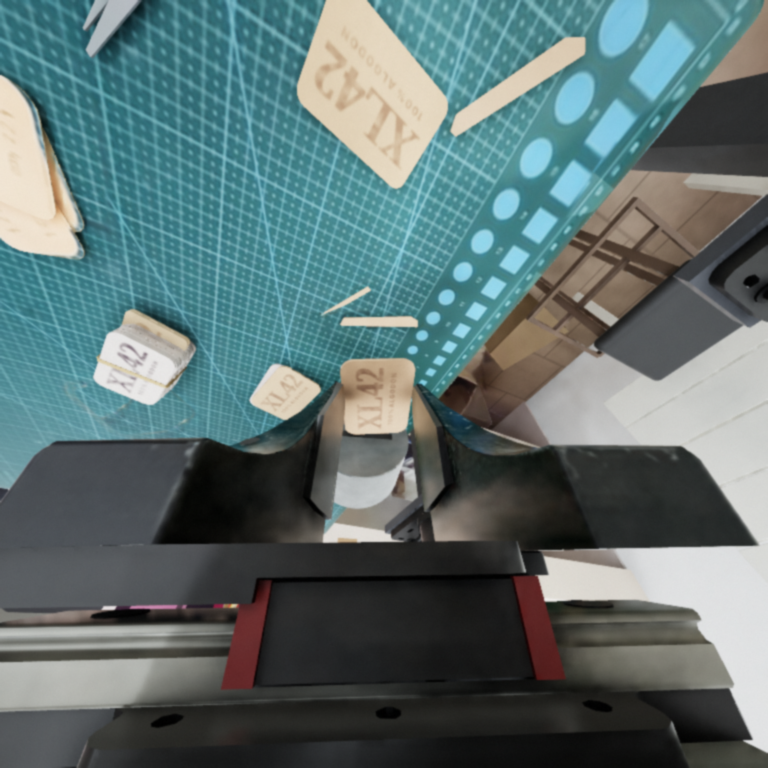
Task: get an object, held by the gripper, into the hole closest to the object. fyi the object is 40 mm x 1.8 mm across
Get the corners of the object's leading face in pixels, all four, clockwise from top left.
(350, 432), (401, 430), (401, 432), (350, 434)

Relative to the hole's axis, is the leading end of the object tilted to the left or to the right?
right

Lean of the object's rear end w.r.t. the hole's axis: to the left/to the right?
left

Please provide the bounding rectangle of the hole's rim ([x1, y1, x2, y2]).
[332, 429, 392, 439]

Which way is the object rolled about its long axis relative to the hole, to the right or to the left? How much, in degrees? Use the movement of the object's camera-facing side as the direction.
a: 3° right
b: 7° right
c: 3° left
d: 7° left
a

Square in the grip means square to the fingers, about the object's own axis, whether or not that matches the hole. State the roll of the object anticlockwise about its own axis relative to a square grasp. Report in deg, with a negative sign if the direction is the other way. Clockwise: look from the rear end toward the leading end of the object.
4

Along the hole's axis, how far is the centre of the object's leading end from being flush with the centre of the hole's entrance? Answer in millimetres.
16.6 mm

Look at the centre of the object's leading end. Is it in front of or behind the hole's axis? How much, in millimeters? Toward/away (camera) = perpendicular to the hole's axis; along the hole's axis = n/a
in front, 9.3 mm

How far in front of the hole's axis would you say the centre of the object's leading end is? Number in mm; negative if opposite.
9.3

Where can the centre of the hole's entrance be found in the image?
(363, 434)

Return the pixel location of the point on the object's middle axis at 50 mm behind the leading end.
(378, 373)

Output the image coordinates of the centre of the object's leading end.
(376, 432)

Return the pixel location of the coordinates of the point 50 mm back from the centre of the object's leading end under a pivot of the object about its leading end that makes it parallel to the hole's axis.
(388, 374)

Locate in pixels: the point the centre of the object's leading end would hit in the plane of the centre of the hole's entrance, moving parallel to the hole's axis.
(373, 447)

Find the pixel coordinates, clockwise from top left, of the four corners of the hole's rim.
(333, 429), (392, 434), (392, 439), (332, 435)

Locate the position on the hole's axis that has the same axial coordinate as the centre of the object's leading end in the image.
(365, 419)
